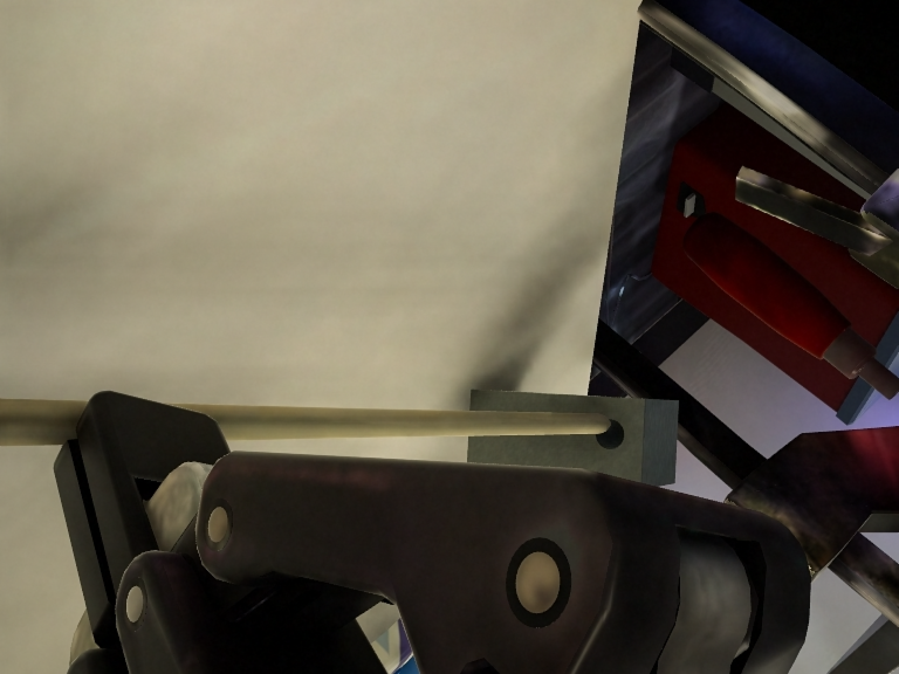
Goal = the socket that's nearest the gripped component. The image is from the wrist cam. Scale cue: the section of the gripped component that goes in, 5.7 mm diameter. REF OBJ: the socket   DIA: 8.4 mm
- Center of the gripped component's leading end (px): [607, 423]
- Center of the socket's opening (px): [609, 434]
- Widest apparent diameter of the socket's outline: 30 px
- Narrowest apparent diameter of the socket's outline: 28 px
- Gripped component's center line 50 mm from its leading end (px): [511, 423]
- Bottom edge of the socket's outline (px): [610, 449]
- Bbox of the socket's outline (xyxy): [595, 419, 624, 449]
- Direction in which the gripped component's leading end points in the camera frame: [0.59, 0.07, 0.80]
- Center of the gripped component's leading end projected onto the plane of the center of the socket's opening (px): [608, 423]
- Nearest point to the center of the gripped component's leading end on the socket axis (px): [609, 434]

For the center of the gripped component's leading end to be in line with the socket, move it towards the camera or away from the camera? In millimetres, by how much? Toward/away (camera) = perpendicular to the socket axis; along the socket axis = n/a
Towards, 0.2 mm

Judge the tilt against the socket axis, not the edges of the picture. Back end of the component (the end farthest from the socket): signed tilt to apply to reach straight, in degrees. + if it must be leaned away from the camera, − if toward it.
-7.7°

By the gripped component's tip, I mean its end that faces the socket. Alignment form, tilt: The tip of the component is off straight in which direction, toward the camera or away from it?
The tip is off straight by 7.7° toward the camera.

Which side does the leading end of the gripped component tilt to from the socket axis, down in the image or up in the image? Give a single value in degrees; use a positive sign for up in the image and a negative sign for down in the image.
-0.5

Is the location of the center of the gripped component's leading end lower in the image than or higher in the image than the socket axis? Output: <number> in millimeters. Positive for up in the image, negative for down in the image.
3.0

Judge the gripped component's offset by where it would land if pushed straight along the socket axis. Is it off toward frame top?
Yes
